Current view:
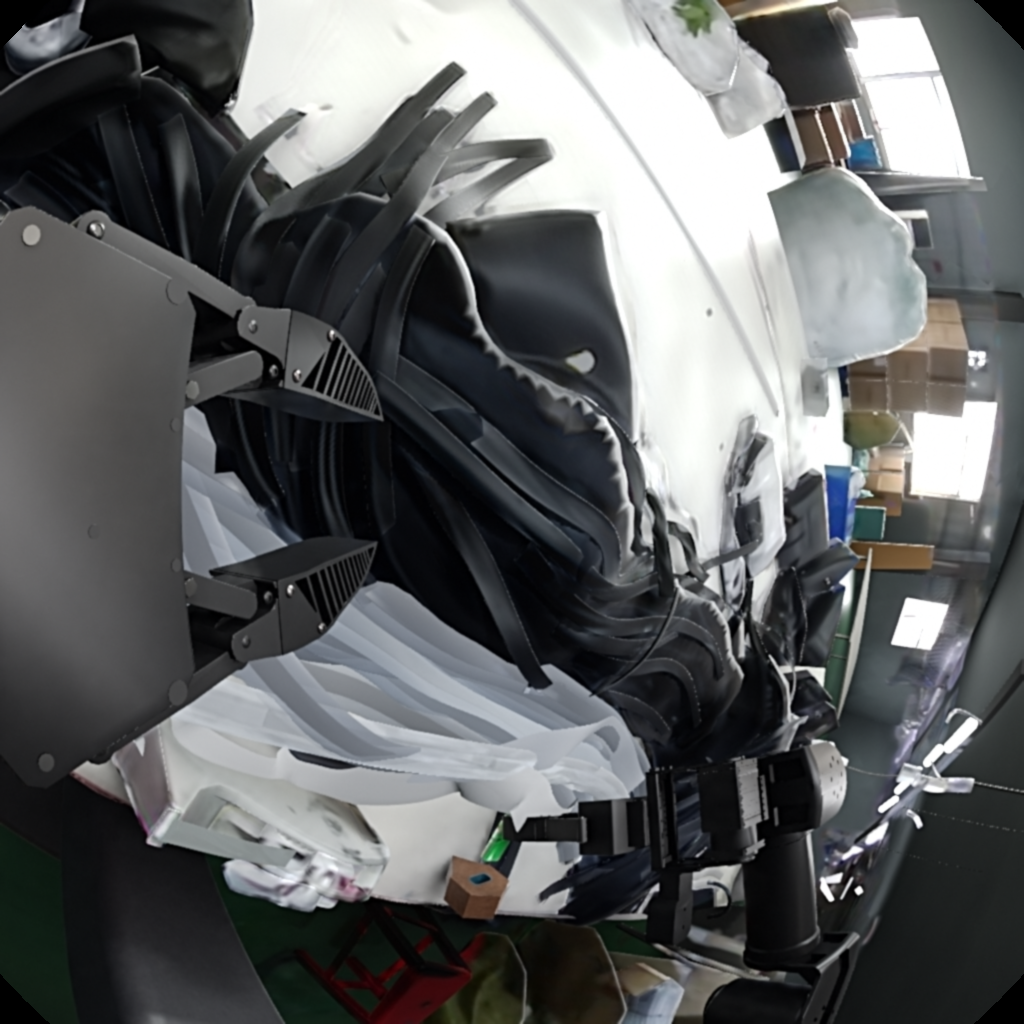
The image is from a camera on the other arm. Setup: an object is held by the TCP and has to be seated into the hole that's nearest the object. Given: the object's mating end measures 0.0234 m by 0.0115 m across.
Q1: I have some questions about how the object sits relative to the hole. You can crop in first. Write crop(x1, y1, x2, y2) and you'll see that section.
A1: crop(430, 820, 530, 920)
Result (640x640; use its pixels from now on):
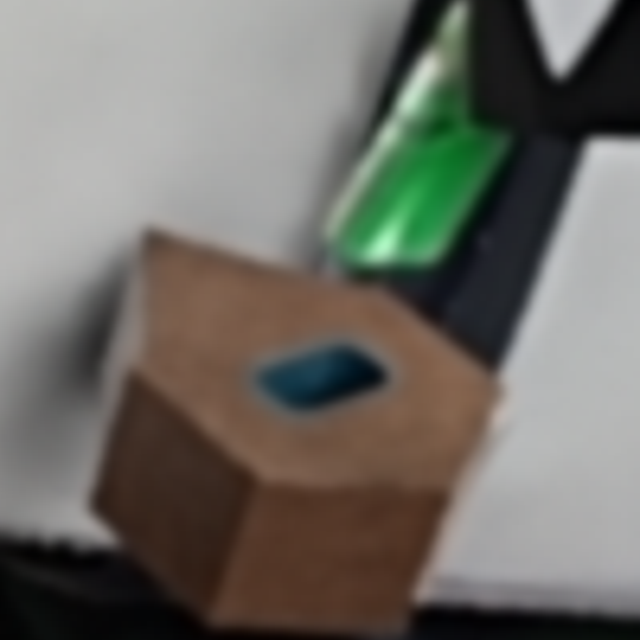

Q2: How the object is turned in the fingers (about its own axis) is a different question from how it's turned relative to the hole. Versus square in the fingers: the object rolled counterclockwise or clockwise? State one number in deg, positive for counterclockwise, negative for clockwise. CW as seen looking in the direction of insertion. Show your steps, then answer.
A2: Across its leading end, its midline runs from (361, 237) to (390, 270)
Square in the fingers, that would run from (358, 237) to (392, 270)
So it's rolled about 7° clockwise
Final answer: -7

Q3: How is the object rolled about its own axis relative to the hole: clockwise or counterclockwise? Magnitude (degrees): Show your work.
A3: Across its leading end, its midline runs from (361, 237) to (390, 270)
Matched to the hole, that would run from (358, 237) to (392, 270)
So it's rolled about 7° clockwise
Final answer: 7° clockwise

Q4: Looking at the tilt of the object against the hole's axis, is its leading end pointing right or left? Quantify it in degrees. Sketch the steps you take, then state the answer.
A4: Leading end at (375, 253)
30 mm back along its center line: (449, 133)
If it were straight, that would be at (417, 130)
The difference has a component of 32.2 px right
At about 5.7 px/mm, that's 32.2 / 5.7 = 5.6 mm
Its rear end leans asin(5.6 / 30) = 11° that way, so its leading end points left
Final answer: 11° left

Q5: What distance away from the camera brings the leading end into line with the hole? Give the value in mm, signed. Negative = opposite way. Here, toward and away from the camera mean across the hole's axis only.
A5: -2.5

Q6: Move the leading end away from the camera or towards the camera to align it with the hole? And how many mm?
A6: 2.5 mm towards

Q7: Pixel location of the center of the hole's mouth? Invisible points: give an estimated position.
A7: (323, 377)

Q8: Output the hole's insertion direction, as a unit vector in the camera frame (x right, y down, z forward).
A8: [-0.26, 0.96, -0.10]

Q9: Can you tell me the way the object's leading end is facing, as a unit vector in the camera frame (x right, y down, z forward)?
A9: [-0.44, 0.88, -0.17]

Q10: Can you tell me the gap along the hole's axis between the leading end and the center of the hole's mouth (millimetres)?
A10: 30.7

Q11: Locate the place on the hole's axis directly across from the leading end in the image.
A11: (363, 258)

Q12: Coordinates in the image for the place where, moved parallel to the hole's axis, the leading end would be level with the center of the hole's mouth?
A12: (335, 372)
